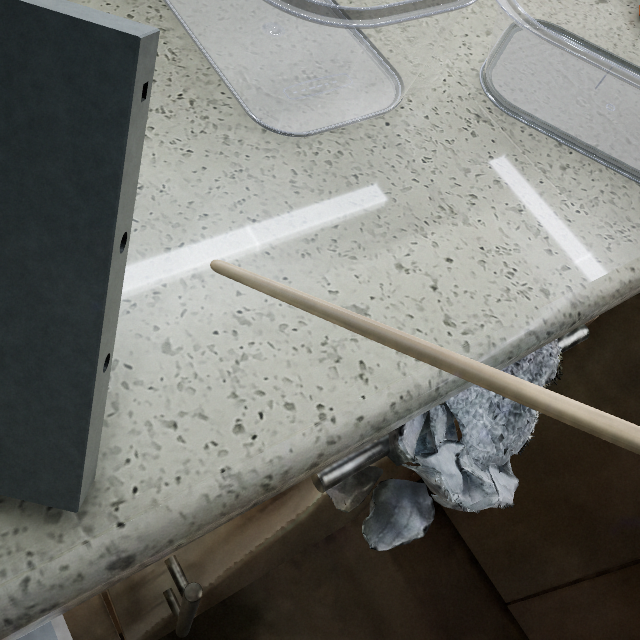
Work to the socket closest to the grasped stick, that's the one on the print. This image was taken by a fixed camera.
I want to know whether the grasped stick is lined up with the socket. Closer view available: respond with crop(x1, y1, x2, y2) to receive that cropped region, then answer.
crop(100, 130, 370, 400)
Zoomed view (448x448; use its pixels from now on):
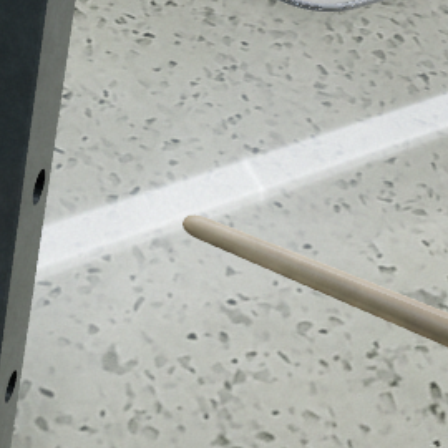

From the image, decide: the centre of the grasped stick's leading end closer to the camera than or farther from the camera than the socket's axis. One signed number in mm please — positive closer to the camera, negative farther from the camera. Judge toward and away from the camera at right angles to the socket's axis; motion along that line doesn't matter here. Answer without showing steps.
+1.2

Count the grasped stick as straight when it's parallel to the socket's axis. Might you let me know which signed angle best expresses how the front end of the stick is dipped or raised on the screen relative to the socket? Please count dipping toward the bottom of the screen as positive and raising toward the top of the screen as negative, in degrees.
-7.0°

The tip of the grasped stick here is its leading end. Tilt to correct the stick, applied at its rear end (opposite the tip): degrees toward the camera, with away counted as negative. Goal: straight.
-5.3°

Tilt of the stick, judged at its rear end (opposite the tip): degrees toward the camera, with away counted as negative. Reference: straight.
5.3°
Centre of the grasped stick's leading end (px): [184, 220]
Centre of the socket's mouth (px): [39, 186]
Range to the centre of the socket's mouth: 18.3 cm
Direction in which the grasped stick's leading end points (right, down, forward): [-0.92, -0.38, 0.00]
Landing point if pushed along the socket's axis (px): [38, 180]
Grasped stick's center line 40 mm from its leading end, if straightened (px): [422, 286]
